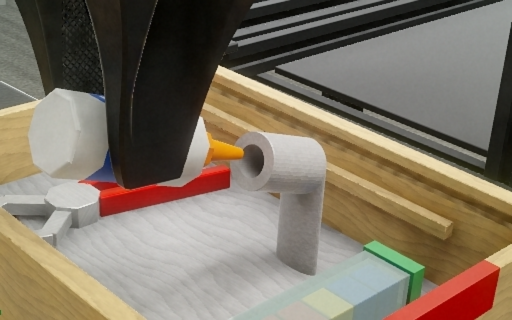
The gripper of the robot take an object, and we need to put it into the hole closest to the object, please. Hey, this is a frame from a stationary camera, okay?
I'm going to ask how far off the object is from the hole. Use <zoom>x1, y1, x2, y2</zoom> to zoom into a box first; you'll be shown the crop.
<zoom>190, 90, 300, 200</zoom>
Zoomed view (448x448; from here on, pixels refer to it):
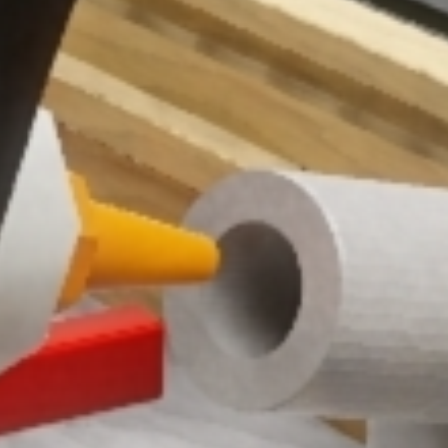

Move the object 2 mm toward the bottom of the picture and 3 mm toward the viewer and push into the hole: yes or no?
Yes. It's already straight, so go ahead.

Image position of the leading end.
[203, 260]

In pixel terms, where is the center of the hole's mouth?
[250, 290]

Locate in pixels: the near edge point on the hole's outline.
[302, 294]

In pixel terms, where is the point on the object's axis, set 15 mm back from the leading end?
[77, 246]

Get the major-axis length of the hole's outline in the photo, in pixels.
140

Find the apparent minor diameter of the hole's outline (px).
103

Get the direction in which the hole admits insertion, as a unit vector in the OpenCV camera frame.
[0.67, 0.06, 0.74]

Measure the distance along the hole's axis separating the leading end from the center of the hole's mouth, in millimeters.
3

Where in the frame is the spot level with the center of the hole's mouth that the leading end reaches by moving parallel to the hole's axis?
[230, 262]
